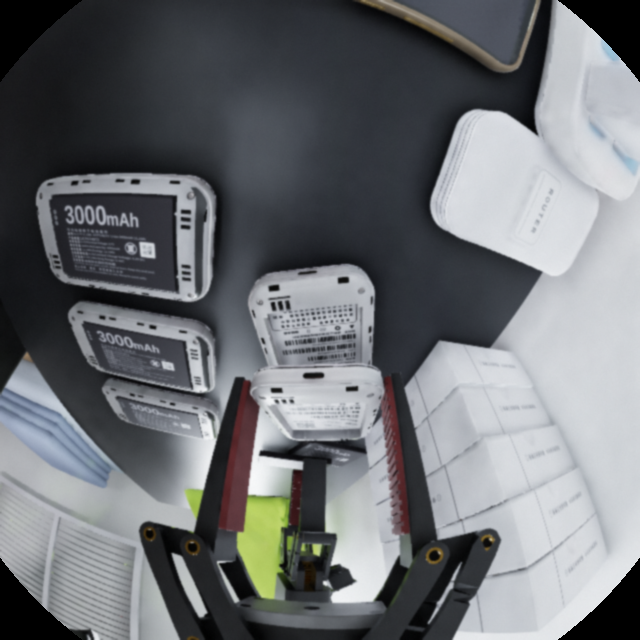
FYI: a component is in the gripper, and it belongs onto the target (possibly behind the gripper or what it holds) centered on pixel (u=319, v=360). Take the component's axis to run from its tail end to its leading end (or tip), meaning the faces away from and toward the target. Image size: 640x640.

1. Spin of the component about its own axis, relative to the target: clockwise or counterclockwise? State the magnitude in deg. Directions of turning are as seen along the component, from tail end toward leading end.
clockwise, 1 degree
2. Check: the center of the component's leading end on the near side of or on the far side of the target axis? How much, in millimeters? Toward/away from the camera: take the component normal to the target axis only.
far side, 23.4 mm
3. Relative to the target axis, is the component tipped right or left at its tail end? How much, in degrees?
left, 4 degrees
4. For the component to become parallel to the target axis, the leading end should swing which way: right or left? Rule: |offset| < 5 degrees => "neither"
neither
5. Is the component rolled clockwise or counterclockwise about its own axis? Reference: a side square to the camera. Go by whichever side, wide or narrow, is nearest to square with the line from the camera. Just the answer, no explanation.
counterclockwise
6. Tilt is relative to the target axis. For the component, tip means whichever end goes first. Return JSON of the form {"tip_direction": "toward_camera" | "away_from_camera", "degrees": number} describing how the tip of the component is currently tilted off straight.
{"tip_direction": "toward_camera", "degrees": 13}
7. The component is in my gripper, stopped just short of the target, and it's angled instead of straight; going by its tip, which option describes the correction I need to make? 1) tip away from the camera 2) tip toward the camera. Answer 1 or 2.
1
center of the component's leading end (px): [322, 402]
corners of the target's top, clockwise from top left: [247, 292], [370, 278], [365, 402], [287, 410]
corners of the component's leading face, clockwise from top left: [250, 362], [381, 358], [365, 422], [289, 424]
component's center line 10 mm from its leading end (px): [322, 417]
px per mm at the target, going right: 1.7
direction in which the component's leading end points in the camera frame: [0.00, -0.80, 0.60]
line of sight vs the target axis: 49 degrees
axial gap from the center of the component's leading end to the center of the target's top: 13.6 mm
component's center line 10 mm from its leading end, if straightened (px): [323, 416]
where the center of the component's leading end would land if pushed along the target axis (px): [321, 384]
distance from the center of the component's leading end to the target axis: 23.4 mm
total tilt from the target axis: 13 degrees
